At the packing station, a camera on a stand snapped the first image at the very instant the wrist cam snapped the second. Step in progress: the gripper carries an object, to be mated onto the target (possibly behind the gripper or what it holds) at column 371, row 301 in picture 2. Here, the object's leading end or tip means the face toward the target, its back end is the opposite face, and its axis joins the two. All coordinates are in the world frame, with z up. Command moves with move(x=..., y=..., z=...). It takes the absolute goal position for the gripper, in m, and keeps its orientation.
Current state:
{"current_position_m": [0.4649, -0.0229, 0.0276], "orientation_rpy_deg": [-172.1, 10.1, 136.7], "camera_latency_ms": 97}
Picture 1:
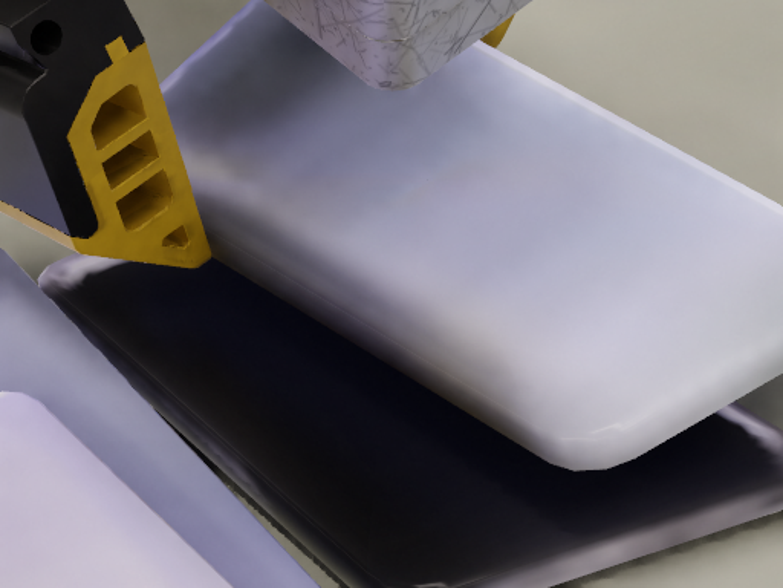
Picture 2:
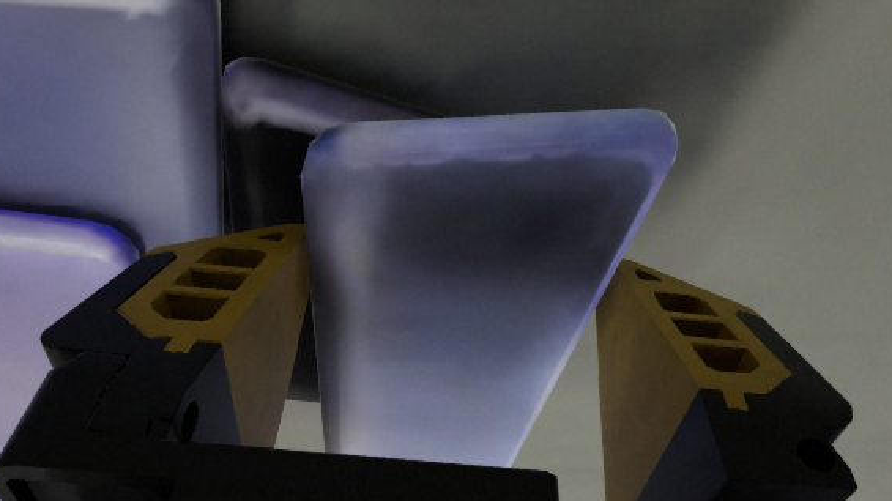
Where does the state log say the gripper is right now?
[0.4649, -0.0229, 0.0276]
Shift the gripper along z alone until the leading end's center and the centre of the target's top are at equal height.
move(x=0.4649, y=-0.0229, z=0.0086)
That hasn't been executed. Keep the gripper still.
move(x=0.4649, y=-0.0229, z=0.0276)
